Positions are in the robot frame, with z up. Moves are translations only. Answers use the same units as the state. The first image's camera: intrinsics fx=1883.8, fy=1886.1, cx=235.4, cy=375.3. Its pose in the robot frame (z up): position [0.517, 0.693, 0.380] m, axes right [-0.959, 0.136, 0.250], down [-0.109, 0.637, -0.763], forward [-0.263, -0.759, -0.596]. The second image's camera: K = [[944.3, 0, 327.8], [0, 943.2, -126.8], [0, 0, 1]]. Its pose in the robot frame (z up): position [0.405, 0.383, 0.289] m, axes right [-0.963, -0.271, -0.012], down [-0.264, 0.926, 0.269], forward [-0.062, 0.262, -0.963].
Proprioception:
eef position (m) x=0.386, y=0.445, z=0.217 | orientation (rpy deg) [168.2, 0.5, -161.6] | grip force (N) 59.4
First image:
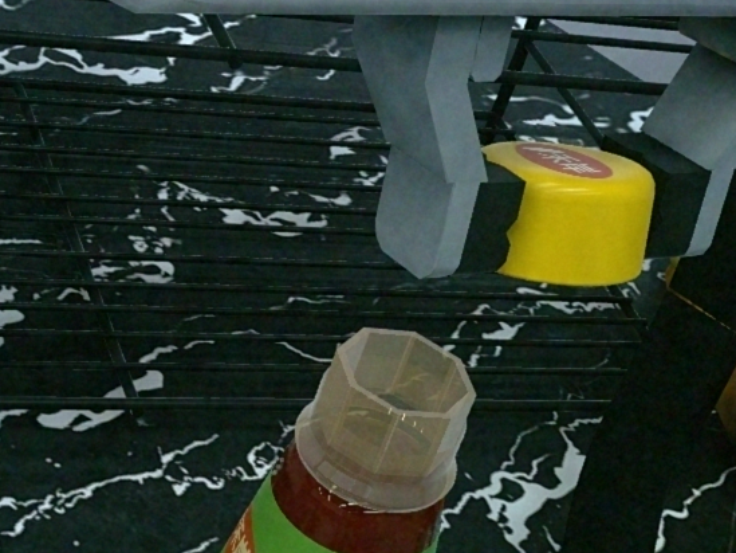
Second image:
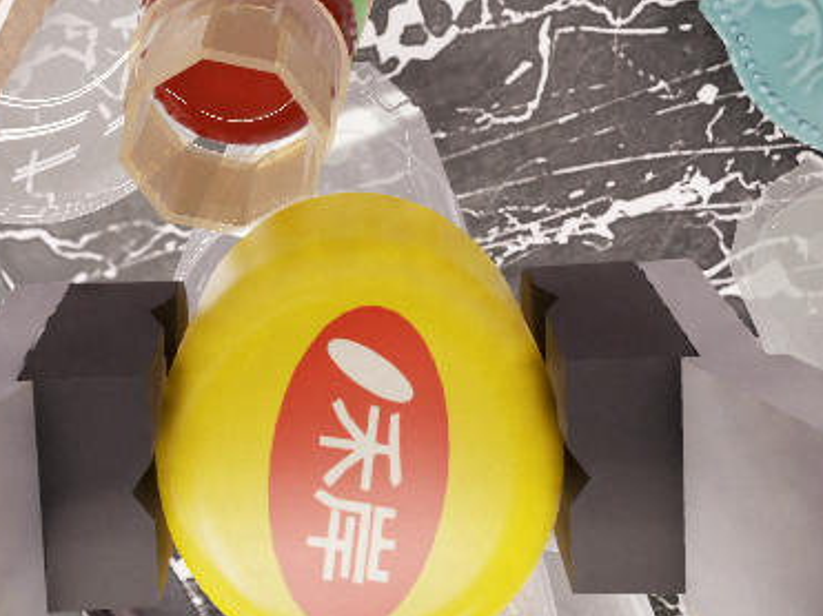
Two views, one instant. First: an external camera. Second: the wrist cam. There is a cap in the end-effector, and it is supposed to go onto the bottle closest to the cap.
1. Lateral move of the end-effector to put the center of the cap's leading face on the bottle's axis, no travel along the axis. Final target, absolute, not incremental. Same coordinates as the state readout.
x=0.402, y=0.444, z=0.217
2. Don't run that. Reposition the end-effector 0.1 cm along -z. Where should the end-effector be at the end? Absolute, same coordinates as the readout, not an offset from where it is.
x=0.386, y=0.445, z=0.216
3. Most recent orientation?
[168.2, 0.5, -161.6]
